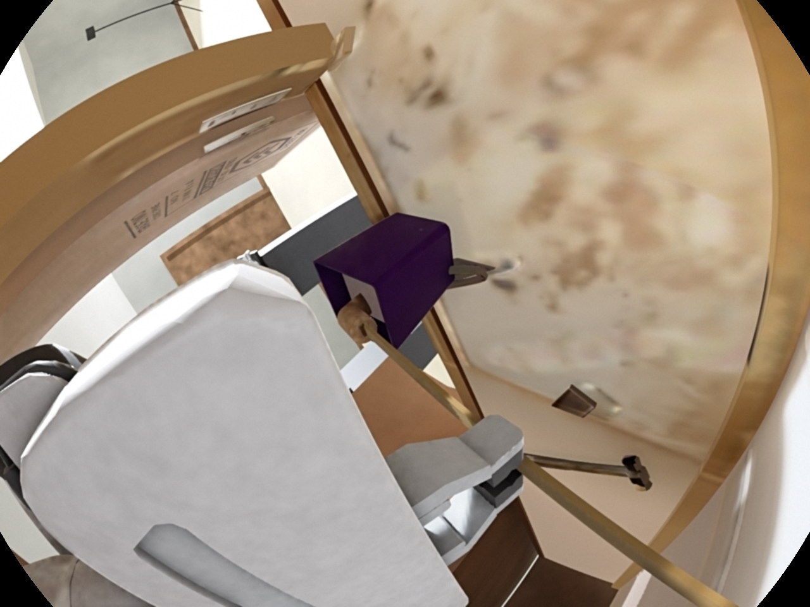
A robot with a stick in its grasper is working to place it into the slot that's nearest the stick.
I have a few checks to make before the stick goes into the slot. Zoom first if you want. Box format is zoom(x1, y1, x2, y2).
zoom(340, 270, 440, 370)
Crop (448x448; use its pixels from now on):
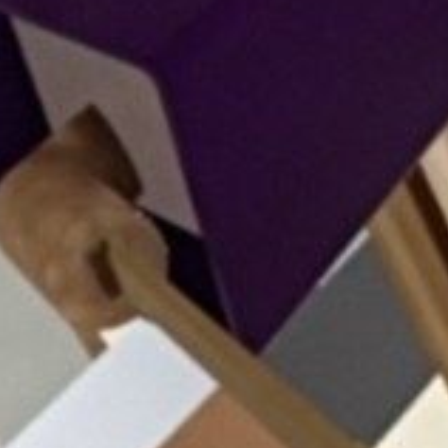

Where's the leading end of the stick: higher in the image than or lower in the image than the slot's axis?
Higher

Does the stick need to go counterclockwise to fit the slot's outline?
Yes

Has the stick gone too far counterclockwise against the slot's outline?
No

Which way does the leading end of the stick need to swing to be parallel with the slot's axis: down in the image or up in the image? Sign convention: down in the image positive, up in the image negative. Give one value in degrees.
1

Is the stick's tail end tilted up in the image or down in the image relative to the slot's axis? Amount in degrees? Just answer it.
Down, 1 deg

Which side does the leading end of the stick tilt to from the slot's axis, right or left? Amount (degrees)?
0 deg
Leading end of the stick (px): (124, 269)
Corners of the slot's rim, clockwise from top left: (82, 254), (105, 238), (132, 286), (110, 301)
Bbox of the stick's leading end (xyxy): [107, 242, 140, 296]
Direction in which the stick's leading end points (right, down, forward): [-0.47, -0.26, 0.84]
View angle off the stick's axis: 30 deg
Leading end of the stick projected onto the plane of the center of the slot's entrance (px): (98, 247)
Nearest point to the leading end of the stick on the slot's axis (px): (133, 293)
